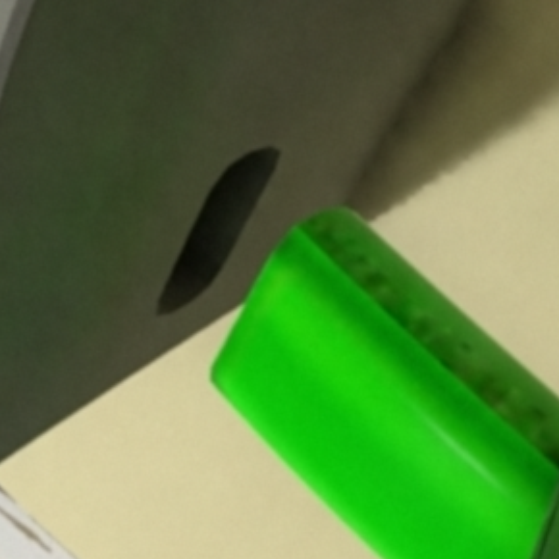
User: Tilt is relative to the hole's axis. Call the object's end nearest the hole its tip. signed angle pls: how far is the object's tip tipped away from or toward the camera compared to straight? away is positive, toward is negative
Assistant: +9°
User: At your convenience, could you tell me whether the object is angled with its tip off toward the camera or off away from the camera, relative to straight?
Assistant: Away
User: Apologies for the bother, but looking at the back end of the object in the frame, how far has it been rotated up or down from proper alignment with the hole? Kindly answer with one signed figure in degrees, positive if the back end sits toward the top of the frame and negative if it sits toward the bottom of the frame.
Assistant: -6°
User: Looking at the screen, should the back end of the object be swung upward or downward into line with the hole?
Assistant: upward
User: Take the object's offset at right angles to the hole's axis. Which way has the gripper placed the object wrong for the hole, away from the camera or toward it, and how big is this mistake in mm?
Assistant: Toward the camera, 13.5 mm.
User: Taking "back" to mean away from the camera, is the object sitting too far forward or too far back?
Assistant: too far forward
